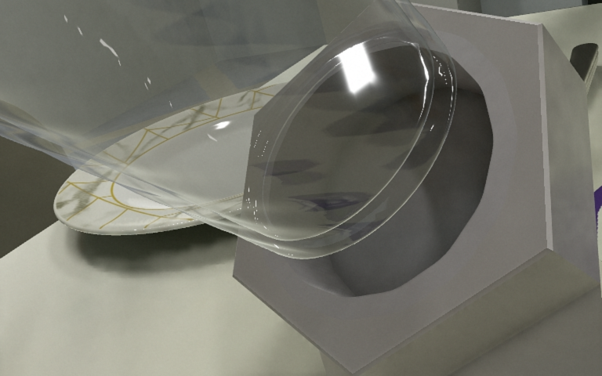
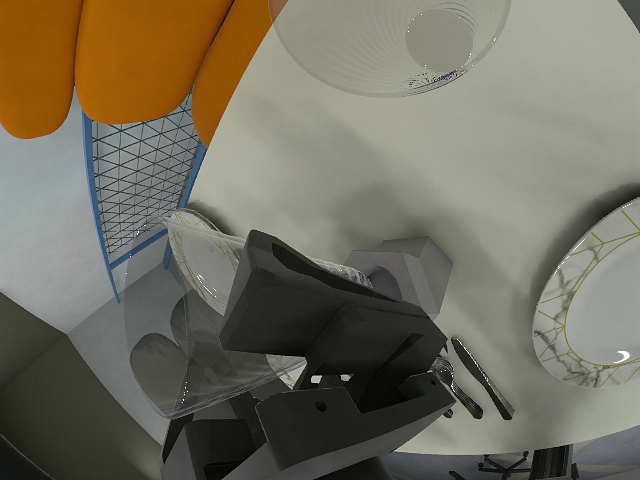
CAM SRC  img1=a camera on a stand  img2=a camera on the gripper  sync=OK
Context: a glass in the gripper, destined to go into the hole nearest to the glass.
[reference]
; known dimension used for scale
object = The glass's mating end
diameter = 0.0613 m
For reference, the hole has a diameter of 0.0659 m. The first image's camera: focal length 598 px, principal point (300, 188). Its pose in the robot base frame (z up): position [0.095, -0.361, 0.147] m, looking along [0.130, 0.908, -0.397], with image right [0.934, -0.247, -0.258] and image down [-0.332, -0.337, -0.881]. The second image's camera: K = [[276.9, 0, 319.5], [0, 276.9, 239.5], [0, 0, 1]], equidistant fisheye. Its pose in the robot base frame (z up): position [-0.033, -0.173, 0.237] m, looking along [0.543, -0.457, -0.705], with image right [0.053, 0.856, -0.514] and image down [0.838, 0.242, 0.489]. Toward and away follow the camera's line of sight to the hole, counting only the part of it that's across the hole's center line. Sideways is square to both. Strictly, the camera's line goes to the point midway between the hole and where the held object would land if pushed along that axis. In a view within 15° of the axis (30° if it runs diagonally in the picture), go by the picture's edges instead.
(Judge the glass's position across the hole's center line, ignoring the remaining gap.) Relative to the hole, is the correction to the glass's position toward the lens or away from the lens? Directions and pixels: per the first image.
Away from the lens
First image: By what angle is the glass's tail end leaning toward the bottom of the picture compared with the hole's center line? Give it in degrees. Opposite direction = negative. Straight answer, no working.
-5
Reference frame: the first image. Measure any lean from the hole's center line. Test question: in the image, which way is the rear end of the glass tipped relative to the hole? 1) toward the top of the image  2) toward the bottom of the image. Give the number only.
1
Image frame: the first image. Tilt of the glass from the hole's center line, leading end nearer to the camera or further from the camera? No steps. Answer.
nearer
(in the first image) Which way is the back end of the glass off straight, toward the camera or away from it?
Away from the camera, by 11°.
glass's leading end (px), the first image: (344, 140)
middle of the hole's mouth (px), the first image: (365, 165)
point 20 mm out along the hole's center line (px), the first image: (315, 135)
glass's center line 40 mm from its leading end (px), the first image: (201, 27)
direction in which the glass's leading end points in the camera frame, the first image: [0.69, 0.46, 0.56]
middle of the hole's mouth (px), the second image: (366, 304)
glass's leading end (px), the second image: (343, 303)
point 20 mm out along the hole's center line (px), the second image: (350, 302)
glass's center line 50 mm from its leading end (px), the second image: (302, 308)
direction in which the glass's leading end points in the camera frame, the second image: [0.60, 0.12, 0.79]
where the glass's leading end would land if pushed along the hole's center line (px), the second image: (358, 304)
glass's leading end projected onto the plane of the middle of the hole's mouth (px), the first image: (391, 169)
